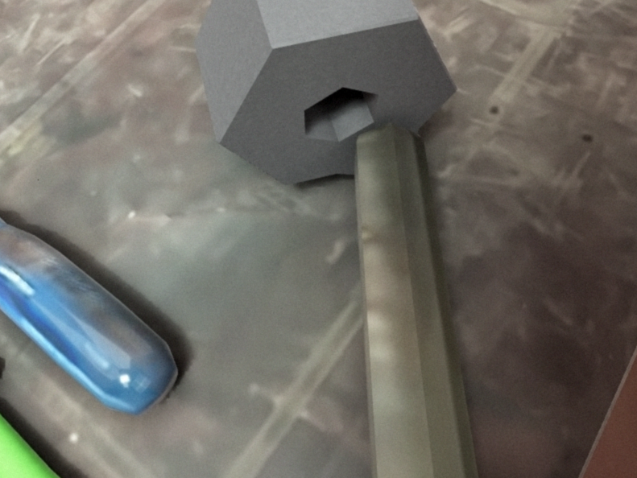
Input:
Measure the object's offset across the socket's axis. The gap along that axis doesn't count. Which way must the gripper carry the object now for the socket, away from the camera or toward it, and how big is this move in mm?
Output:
Toward the camera, 18.4 mm.

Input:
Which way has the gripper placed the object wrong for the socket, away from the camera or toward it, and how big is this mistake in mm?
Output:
Away from the camera, 18.4 mm.

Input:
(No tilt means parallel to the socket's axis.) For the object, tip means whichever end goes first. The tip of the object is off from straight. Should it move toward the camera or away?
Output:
toward

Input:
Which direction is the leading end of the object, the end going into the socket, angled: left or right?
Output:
right

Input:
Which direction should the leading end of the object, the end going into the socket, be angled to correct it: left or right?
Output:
left

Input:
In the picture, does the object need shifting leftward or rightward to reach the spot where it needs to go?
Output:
It needs shifting leftward.

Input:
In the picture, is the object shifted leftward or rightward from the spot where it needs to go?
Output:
It's shifted rightward.

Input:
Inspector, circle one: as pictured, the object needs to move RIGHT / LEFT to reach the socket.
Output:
Left
